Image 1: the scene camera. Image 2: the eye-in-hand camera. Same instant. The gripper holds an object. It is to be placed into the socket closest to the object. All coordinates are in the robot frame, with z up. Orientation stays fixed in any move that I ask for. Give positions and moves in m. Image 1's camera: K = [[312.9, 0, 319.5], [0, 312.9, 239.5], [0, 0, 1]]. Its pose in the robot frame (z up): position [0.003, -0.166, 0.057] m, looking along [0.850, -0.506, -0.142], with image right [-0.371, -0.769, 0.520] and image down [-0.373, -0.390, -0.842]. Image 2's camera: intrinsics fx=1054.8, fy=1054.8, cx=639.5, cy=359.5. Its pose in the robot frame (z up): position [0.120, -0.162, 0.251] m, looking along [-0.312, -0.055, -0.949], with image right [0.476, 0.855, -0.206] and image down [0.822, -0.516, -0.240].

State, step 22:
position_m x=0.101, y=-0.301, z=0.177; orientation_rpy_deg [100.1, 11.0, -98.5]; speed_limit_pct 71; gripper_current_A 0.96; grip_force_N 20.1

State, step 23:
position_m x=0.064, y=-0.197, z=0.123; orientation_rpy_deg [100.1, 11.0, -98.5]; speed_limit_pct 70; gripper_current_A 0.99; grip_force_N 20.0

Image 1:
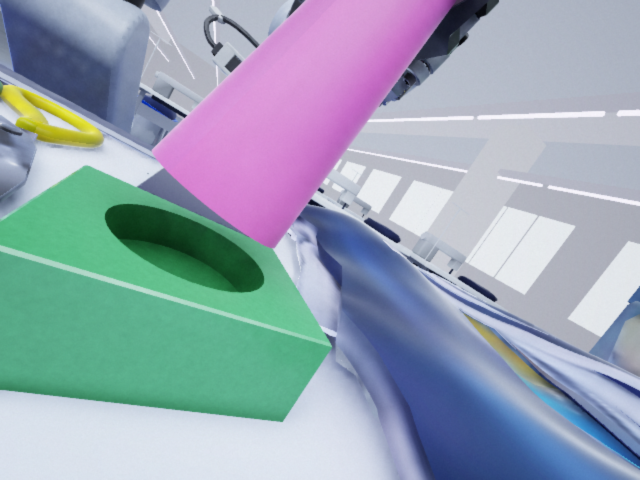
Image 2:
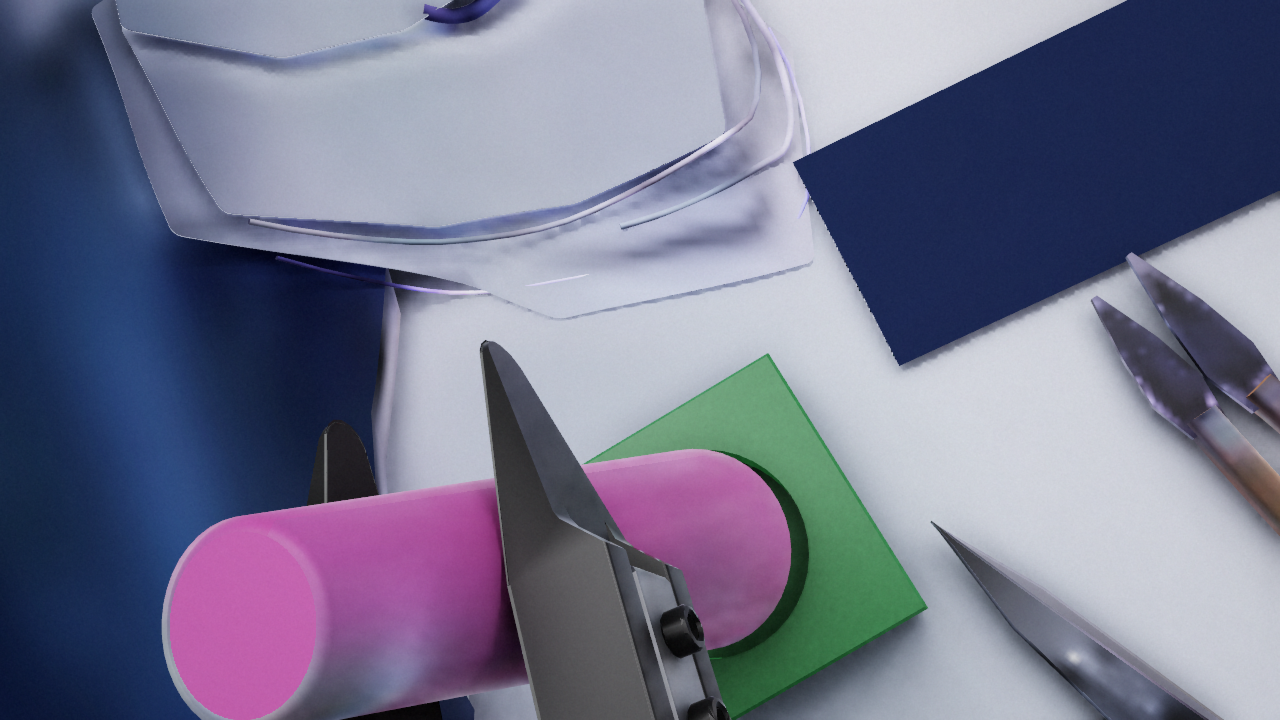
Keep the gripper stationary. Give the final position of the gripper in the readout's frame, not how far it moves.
x=0.064, y=-0.197, z=0.123
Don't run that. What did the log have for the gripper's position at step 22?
x=0.101, y=-0.301, z=0.177
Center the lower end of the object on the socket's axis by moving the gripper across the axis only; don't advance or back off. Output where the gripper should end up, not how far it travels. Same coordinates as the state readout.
x=0.064, y=-0.197, z=0.123
